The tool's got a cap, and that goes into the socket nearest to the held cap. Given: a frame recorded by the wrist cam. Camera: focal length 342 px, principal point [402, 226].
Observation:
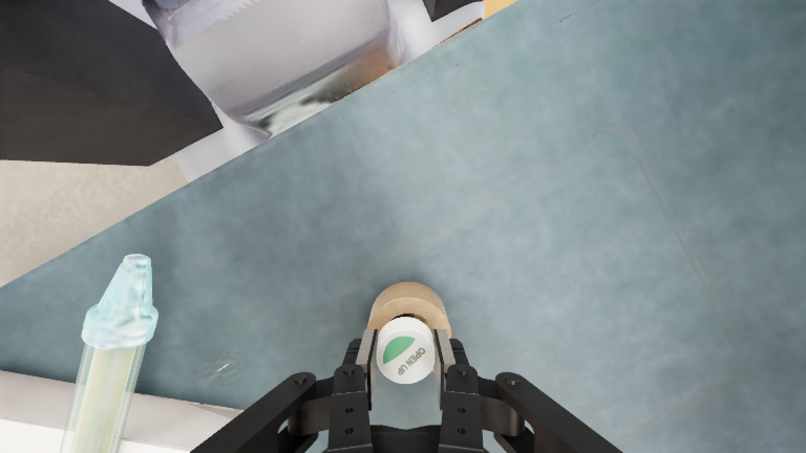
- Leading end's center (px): [405, 343]
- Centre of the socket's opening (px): [408, 339]
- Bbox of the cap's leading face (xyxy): [377, 316, 433, 370]
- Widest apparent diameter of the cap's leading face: 57 px
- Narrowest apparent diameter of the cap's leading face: 53 px
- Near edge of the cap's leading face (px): [405, 316]
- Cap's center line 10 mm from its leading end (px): [405, 353]
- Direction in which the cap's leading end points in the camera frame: [-0.01, -0.14, 0.99]
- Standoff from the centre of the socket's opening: 17.9 mm
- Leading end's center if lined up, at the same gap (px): [409, 354]
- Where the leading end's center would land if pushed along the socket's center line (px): [405, 329]
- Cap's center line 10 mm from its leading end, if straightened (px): [405, 353]
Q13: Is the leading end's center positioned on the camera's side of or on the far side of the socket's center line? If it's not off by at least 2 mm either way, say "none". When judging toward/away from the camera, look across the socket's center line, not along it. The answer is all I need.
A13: Camera's side
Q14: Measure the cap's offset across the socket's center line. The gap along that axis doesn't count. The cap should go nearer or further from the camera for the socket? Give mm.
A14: Further, 6.1 mm.
